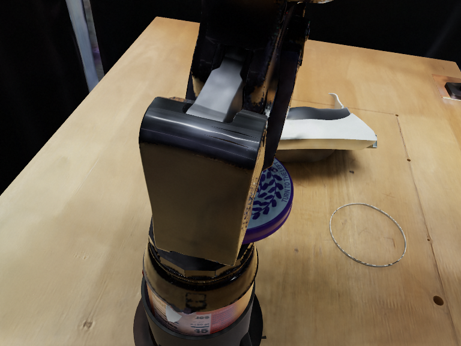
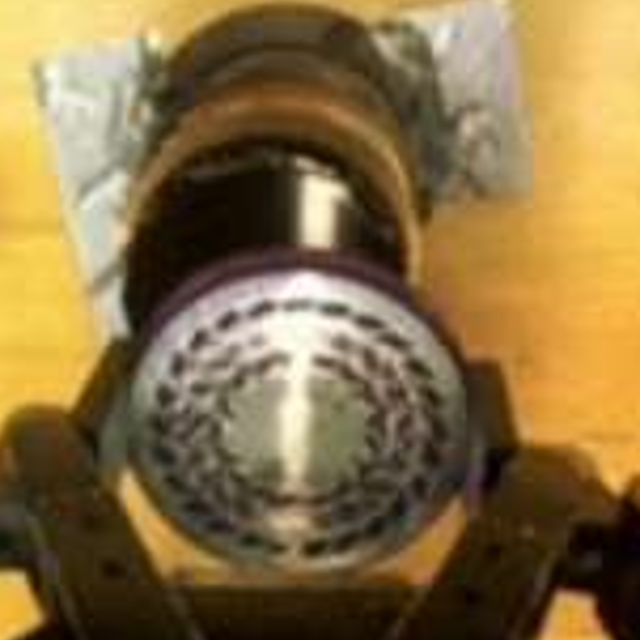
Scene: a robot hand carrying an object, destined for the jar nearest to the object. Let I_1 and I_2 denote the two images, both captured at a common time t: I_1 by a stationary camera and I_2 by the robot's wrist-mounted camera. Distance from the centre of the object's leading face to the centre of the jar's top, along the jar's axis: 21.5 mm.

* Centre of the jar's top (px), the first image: (202, 224)
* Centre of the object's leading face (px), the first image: (230, 193)
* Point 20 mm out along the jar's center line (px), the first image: (202, 201)
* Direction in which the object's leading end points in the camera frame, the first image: [-0.05, 0.71, 0.70]
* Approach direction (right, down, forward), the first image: [-0.07, 0.70, 0.71]
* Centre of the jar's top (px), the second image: (262, 305)
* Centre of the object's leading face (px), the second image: (298, 413)
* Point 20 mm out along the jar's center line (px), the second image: (256, 346)
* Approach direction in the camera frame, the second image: [-0.01, -0.31, 0.95]
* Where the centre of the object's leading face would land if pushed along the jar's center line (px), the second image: (301, 364)
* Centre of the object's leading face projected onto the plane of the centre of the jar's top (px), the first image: (227, 217)
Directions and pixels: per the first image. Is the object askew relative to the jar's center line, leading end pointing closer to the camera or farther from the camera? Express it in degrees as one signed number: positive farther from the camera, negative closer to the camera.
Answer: 0
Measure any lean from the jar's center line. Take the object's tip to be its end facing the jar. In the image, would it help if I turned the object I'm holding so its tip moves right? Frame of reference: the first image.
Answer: No
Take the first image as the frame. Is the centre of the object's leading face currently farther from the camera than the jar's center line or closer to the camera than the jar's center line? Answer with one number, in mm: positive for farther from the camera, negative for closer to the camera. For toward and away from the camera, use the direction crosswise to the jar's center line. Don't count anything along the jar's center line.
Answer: 5.5
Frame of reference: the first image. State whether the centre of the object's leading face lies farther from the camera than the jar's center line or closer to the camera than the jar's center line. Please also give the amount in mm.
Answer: Farther, 5.5 mm
